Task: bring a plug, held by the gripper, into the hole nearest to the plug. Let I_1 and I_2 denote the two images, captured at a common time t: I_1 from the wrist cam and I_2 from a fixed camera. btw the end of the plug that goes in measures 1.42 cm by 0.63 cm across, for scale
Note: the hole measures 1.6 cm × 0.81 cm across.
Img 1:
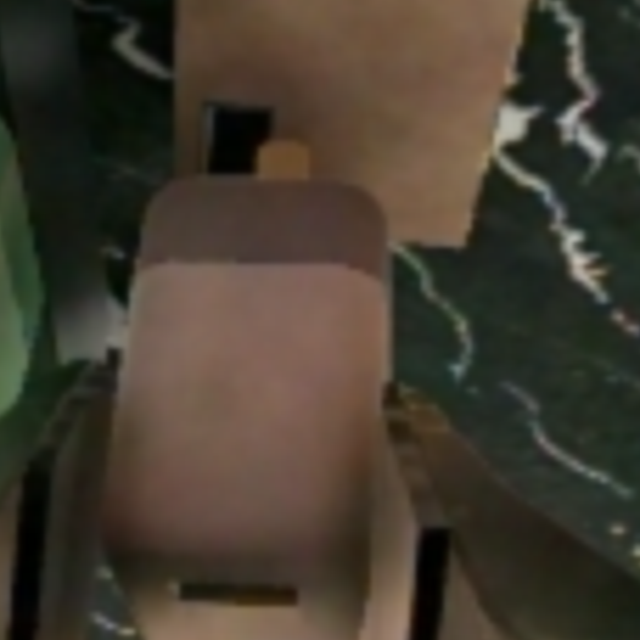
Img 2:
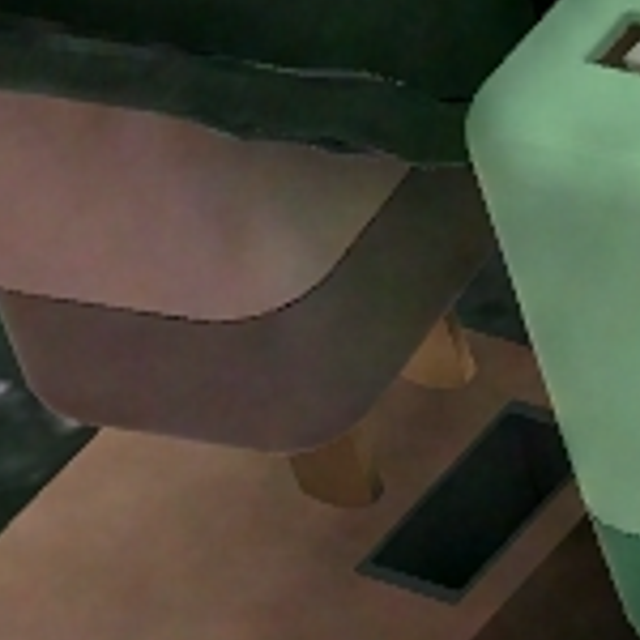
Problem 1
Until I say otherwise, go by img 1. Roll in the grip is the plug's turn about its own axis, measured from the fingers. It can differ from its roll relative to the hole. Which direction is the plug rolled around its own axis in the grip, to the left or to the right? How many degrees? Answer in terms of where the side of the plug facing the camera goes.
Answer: left, 6°

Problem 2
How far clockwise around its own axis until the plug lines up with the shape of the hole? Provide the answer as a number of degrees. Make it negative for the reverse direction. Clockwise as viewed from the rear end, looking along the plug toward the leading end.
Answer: 8

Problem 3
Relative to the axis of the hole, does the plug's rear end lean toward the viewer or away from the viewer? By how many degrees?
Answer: away, 2°
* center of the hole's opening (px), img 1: (234, 154)
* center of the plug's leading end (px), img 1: (288, 177)
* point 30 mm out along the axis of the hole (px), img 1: (206, 341)
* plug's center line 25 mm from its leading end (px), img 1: (273, 339)
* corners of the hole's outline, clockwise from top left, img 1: (205, 107), (269, 114), (262, 197), (202, 191)
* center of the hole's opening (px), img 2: (484, 500)
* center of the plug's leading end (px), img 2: (392, 441)
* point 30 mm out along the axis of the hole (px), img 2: (358, 168)
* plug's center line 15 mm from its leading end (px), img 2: (331, 273)
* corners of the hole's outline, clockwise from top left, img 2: (509, 411), (599, 439), (459, 592), (368, 562)
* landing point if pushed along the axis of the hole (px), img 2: (405, 473)
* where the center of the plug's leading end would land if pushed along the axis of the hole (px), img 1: (290, 161)

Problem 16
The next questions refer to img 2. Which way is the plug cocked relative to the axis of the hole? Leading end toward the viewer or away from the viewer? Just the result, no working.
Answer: toward

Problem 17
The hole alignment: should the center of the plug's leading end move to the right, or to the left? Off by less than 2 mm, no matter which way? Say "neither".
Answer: right

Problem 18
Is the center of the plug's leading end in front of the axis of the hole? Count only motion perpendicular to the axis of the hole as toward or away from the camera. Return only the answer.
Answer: no

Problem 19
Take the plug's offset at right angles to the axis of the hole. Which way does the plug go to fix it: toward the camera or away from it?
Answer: Toward the camera, 6 mm.
